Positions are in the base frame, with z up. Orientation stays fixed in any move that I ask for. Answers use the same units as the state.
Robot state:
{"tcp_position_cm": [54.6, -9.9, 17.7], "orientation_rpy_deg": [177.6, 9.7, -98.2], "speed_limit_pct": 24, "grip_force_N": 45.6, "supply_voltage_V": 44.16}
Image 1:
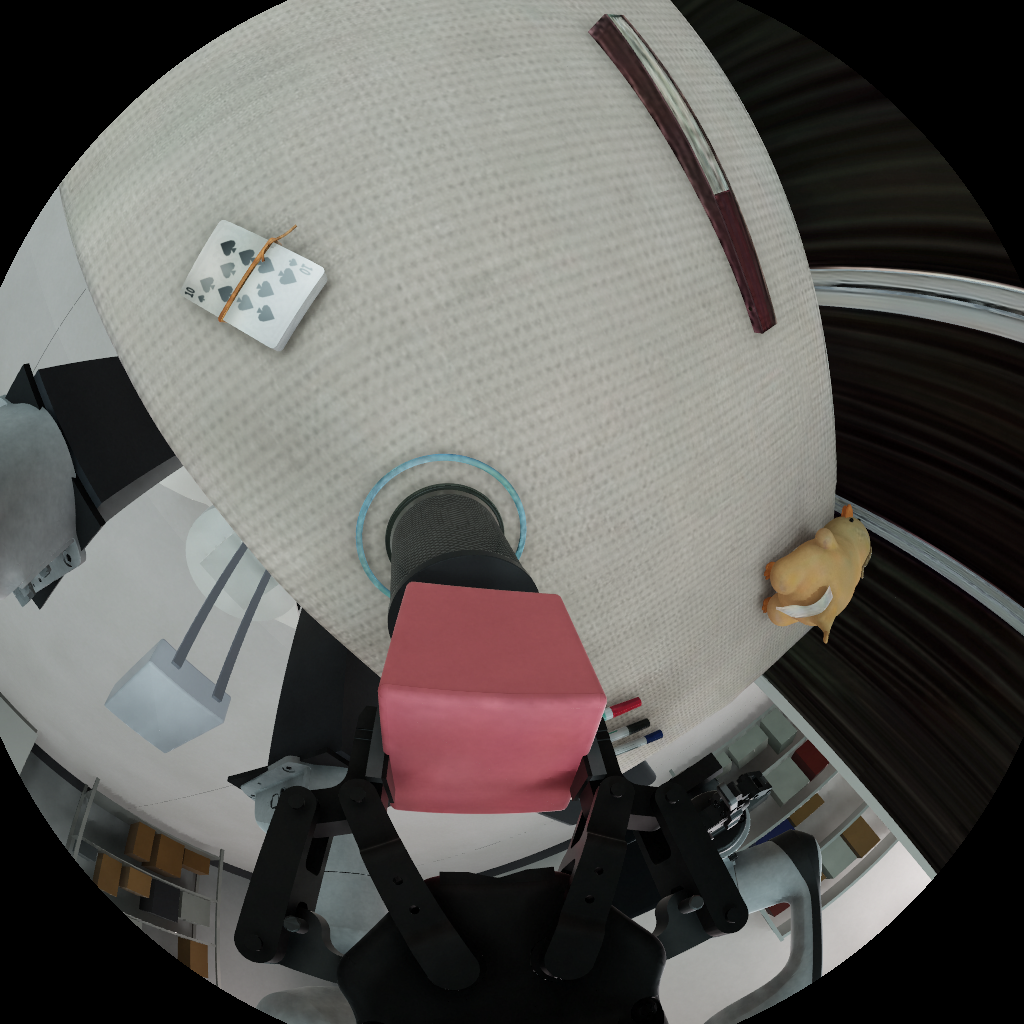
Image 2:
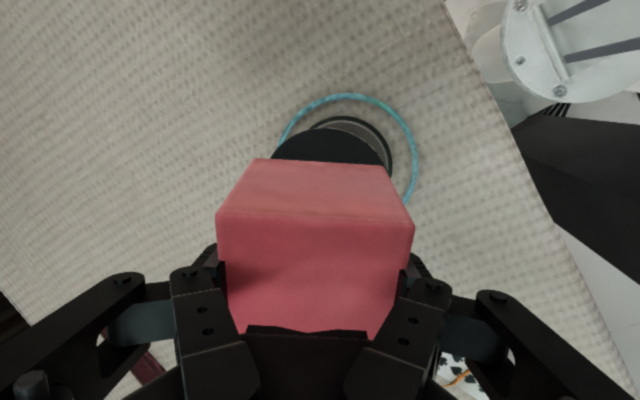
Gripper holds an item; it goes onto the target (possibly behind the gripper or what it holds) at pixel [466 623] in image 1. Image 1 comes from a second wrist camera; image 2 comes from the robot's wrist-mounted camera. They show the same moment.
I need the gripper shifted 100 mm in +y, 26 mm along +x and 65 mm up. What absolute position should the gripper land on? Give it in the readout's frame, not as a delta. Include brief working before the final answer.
Now at [54.6, -9.9, 17.7]
Move by [2.6, 10.0, 6.5]
x: 54.6 + 2.6 = 57.2
y: -9.9 + 10.0 = 0.1
z: 17.7 + 6.5 = 24.2
=> [57.2, 0.1, 24.2]
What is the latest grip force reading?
45.6 N
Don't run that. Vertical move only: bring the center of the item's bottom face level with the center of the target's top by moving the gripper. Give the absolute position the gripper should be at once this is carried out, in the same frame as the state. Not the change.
[54.6, -9.9, 14.8]
